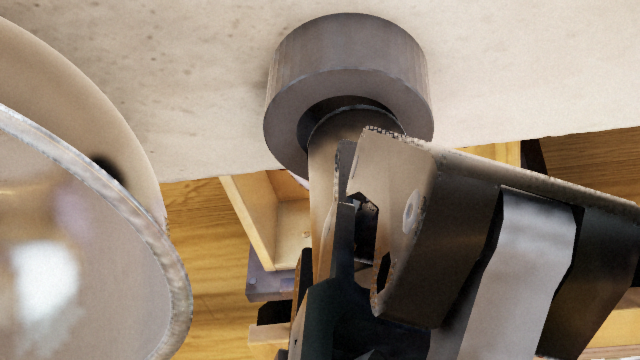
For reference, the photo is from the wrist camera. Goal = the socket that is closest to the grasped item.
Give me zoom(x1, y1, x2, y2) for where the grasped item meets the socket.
zoom(230, 40, 440, 250)
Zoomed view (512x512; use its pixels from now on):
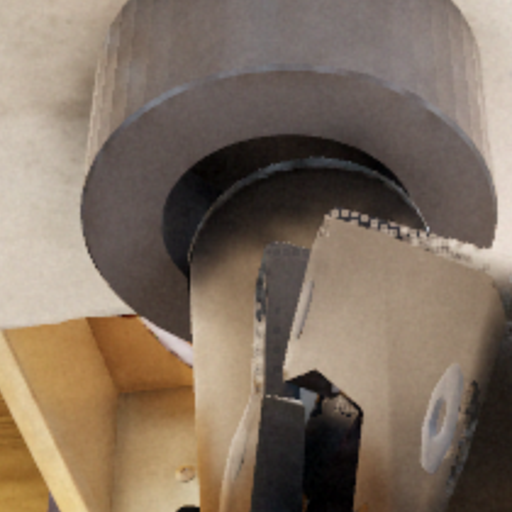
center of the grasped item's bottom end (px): (309, 268)
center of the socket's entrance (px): (287, 228)
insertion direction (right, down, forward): [0.03, -0.75, 0.66]
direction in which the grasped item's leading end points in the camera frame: [-0.04, -0.52, 0.85]
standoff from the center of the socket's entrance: 7.1 mm
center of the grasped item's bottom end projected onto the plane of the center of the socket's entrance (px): (309, 230)

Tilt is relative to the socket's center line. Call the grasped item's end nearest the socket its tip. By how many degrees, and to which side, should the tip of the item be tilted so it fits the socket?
5° to the right

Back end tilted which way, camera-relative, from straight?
Toward the camera.
